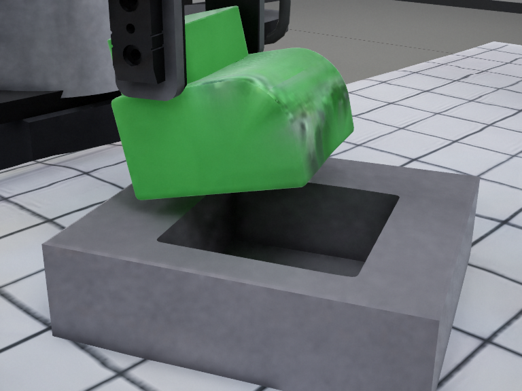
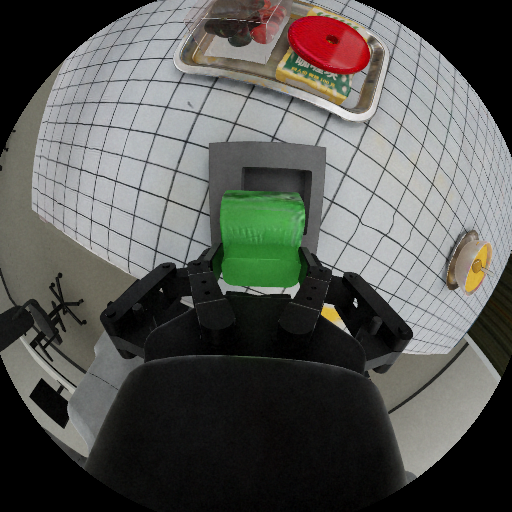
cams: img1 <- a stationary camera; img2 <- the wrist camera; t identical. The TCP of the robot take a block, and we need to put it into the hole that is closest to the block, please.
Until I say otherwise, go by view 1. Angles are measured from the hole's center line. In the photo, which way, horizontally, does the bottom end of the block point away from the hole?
Right

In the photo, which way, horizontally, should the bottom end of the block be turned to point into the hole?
Left

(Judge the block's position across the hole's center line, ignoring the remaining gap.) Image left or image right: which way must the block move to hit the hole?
Image right

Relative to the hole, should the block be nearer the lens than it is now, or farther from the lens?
Nearer

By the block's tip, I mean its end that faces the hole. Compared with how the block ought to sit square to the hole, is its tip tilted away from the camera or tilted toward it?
Toward it

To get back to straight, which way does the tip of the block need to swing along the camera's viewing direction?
Away from the camera
